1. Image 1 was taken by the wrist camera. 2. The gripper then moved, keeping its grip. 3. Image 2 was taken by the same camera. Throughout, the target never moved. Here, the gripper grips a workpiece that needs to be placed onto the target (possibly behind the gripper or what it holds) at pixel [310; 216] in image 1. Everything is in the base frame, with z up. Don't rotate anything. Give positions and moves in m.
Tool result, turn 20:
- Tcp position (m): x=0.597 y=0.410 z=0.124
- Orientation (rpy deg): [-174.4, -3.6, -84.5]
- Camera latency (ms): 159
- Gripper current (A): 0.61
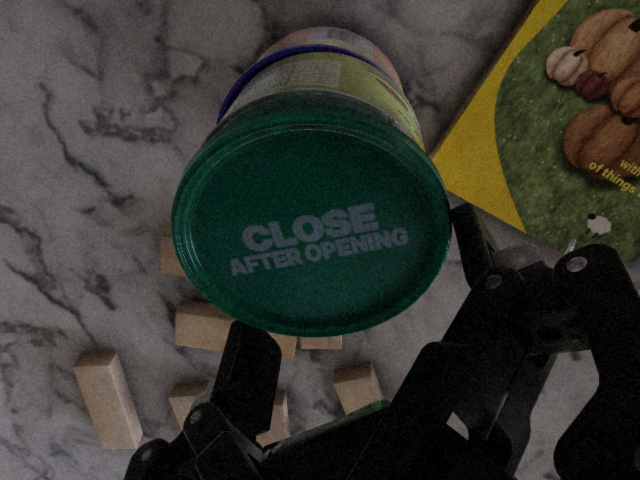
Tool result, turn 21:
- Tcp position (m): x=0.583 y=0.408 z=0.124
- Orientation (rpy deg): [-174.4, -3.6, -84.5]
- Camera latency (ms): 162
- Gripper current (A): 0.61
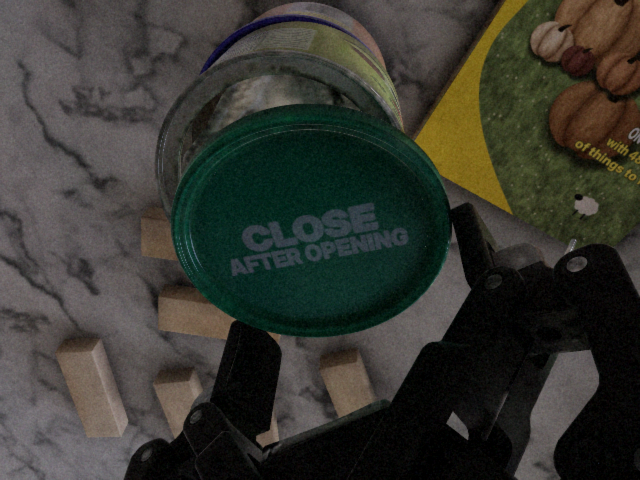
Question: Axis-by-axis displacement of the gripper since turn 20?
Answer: x=-0.014 y=-0.002 z=0.000
